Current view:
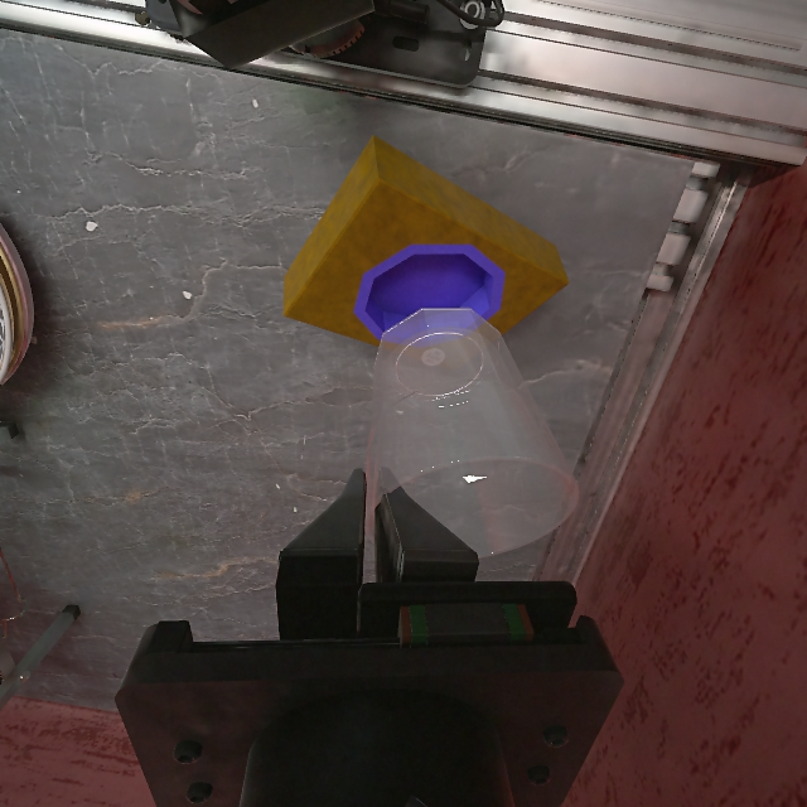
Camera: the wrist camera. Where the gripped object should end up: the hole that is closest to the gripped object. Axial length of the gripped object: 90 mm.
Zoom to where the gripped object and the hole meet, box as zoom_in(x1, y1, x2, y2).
zoom_in(200, 80, 700, 580)
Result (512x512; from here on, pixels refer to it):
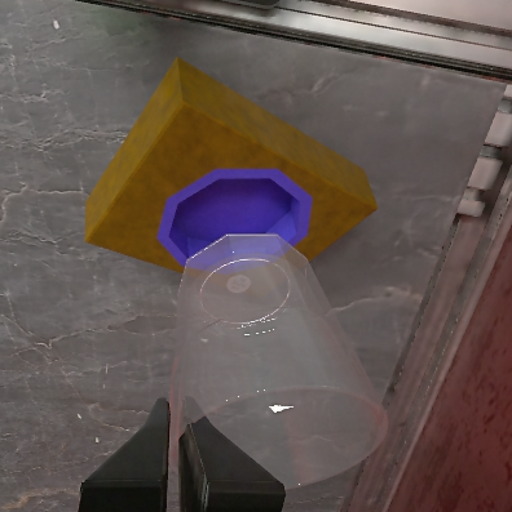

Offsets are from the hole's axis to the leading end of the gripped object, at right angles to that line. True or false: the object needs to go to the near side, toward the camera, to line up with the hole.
False

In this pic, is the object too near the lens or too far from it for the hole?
Too near

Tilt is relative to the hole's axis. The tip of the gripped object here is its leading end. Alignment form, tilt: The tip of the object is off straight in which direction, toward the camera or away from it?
The tip is off straight by 11° away from the camera.

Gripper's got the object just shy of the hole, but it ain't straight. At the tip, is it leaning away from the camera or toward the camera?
Away

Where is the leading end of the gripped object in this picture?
[243, 282]

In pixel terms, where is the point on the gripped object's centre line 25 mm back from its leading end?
[250, 320]

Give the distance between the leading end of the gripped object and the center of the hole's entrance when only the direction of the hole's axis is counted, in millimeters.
39

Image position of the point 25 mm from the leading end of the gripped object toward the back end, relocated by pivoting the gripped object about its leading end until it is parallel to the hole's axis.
[250, 326]

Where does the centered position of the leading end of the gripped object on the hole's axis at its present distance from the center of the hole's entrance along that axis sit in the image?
[245, 287]

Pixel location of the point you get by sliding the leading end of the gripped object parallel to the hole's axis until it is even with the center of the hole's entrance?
[232, 222]
